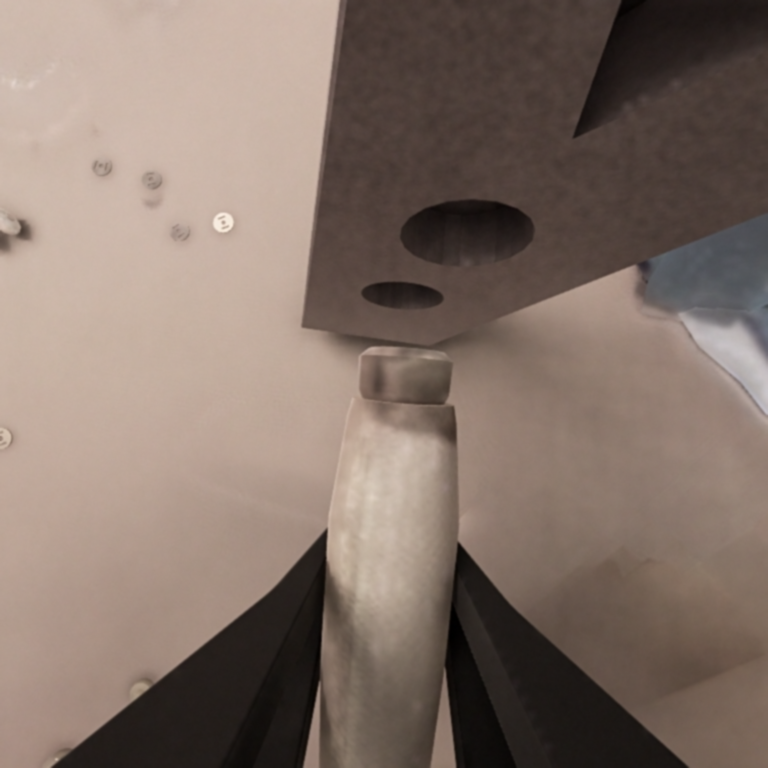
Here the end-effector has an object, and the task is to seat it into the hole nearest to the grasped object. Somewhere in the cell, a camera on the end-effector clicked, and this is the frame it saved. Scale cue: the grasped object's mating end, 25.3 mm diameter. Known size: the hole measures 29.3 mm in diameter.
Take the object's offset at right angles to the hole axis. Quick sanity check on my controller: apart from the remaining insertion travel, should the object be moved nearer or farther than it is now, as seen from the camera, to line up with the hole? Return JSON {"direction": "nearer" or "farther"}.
{"direction": "nearer"}
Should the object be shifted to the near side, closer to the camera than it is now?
Yes
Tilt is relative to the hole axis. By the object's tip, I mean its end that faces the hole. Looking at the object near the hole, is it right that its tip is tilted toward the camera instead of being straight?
Yes
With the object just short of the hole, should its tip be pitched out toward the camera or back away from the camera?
Back away from the camera
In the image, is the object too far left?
Yes
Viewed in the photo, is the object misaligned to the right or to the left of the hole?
Left
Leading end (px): [406, 351]
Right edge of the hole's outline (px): [532, 240]
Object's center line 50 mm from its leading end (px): [390, 556]
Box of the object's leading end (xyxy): [362, 345, 451, 355]
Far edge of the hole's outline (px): [458, 266]
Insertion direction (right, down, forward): [0.09, -0.99, 0.07]
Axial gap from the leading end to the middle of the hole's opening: 25.5 mm
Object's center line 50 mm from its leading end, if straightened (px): [389, 564]
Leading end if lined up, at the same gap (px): [456, 350]
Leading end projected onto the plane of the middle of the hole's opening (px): [415, 249]
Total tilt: 4.9°
